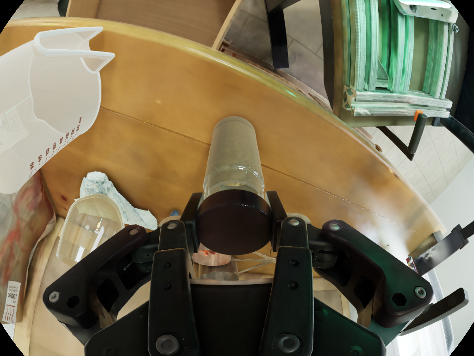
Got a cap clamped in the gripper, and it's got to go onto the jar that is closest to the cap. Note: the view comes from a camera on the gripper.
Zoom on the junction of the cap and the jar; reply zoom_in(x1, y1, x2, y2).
zoom_in(180, 150, 300, 270)
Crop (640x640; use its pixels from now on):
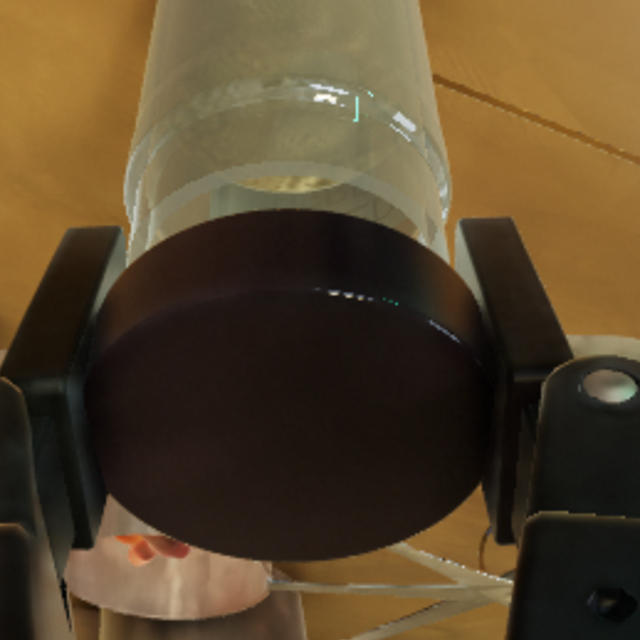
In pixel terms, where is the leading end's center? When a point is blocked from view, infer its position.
(290,365)
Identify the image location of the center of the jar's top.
(288,280)
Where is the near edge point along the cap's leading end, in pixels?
(289,206)
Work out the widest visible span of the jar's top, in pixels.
321 px
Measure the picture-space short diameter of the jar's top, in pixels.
208 px
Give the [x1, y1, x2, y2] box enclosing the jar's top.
[127, 164, 448, 371]
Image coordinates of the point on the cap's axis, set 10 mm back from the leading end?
(290,434)
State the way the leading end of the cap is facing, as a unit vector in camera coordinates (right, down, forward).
[-0.01, -0.55, 0.83]
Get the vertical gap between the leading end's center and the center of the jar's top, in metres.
0.0125 m
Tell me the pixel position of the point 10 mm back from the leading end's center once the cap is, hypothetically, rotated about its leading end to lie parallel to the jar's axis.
(290,442)
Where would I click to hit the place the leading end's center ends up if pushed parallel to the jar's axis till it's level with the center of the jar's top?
(289,280)
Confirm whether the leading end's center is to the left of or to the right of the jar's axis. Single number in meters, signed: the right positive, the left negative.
0.0002
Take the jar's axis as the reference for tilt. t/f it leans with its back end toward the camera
true
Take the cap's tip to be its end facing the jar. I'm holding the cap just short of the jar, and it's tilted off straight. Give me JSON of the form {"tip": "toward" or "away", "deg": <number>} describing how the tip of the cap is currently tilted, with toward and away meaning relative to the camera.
{"tip": "away", "deg": 9}
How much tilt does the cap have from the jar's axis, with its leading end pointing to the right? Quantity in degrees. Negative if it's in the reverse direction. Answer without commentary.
1
